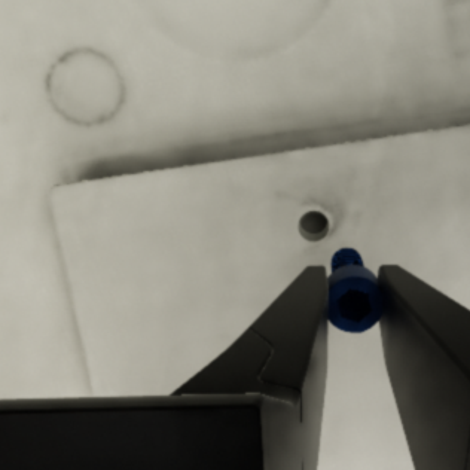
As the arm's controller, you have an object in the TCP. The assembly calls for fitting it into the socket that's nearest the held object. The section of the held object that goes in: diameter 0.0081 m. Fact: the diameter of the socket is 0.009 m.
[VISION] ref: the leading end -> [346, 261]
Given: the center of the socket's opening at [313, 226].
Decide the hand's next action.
Swing the object's back end 6° toward the top of the picture, pivoting on its leading end. Shift the object 8.5 mm to the left and 6.7 mm toward the top of the picture. Then guide it straight in.
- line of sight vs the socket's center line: 9°
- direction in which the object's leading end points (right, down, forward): [-0.02, -0.24, 0.97]
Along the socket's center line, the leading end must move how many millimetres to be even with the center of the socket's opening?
Hard to tell from nearly end-on: about 12 to 28 mm. A side view would settle it.
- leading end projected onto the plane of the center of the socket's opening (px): [342, 248]
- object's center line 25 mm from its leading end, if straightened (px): [354, 287]
